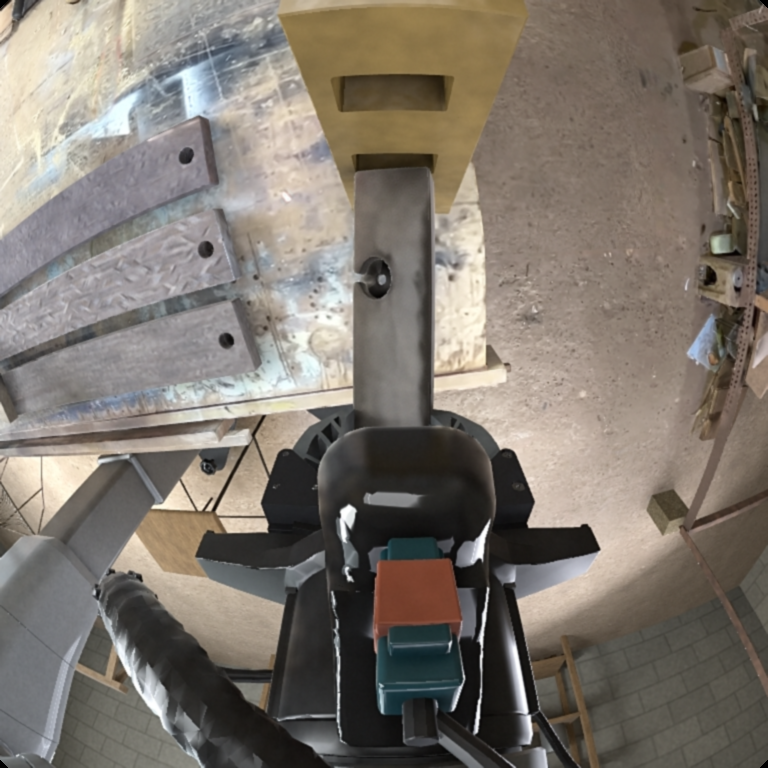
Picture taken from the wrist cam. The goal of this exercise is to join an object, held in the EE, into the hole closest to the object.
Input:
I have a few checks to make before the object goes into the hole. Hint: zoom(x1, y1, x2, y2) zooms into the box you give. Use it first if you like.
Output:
zoom(200, 80, 610, 490)
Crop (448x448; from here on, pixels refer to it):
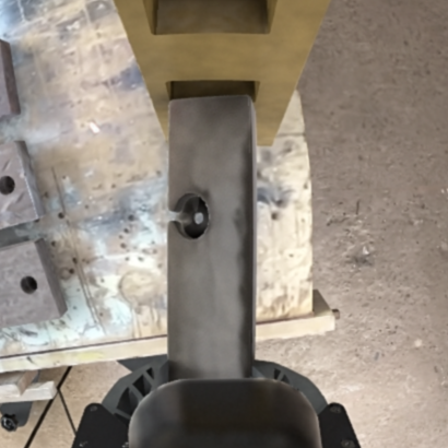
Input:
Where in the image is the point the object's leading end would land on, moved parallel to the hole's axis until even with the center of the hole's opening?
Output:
(212, 99)
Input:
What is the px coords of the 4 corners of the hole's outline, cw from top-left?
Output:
(164, 81), (260, 80), (255, 102), (170, 102)
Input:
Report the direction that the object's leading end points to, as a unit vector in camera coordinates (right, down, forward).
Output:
[0.00, -0.98, -0.18]
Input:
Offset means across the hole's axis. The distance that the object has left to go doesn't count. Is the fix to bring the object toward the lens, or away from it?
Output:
Toward the lens, 9.7 mm.
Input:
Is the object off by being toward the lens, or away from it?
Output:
Away from the lens, 9.7 mm.
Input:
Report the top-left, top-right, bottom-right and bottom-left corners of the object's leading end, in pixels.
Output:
(168, 98), (248, 91), (253, 107), (181, 112)
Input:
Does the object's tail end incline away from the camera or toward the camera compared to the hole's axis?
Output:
away
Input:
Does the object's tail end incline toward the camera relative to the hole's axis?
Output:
no
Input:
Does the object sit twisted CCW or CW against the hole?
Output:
It sits twisted 11.9° CCW.
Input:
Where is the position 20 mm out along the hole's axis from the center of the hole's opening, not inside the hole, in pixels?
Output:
(212, 127)
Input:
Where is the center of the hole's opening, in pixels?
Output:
(212, 91)
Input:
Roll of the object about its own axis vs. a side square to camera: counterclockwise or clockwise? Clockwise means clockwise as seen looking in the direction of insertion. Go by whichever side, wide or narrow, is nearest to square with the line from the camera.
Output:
counterclockwise
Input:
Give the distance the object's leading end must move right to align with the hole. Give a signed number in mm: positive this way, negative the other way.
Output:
0.2
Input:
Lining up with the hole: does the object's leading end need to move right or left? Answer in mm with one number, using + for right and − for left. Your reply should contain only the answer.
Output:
0.2
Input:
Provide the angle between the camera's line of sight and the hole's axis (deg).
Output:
62.7°
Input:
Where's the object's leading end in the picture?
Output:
(212, 102)
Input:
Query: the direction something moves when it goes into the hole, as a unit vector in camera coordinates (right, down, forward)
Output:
[0.00, -0.99, -0.12]
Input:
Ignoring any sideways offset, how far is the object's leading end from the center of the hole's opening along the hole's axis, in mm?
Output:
1.3 mm
